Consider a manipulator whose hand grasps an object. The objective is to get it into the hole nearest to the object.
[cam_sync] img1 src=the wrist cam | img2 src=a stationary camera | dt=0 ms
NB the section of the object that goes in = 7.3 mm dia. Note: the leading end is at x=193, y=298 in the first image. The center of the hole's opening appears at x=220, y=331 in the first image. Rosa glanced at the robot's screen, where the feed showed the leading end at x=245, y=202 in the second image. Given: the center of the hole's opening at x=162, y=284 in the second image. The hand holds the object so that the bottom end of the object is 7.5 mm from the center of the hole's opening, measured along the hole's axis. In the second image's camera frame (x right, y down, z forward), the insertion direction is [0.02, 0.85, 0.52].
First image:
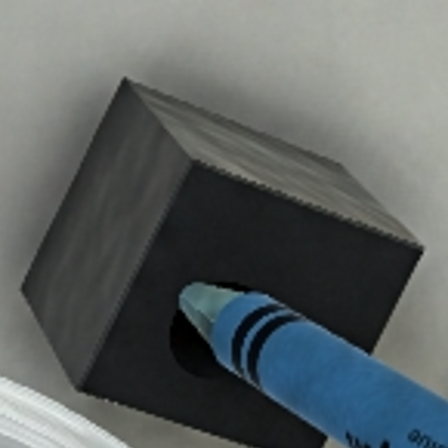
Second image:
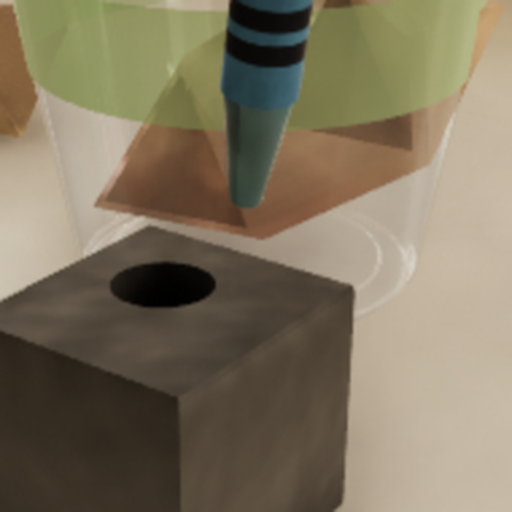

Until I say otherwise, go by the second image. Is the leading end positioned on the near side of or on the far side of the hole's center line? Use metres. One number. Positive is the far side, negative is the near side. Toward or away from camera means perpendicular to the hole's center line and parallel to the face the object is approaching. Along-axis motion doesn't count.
0.004
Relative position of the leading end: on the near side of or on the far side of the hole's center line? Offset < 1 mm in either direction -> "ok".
far side
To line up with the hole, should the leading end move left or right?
left
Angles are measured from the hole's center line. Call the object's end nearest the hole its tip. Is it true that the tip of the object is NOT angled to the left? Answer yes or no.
no
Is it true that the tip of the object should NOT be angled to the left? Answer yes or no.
yes
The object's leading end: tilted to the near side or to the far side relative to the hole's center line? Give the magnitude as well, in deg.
9.3 degrees to the far side
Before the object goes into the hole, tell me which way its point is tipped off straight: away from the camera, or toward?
Away
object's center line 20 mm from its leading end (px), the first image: x=282, y=354
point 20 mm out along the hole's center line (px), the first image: x=281, y=415
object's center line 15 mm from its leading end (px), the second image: x=262, y=69
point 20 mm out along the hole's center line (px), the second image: x=158, y=97
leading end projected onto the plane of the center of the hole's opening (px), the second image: x=244, y=268
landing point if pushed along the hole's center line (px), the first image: x=172, y=269
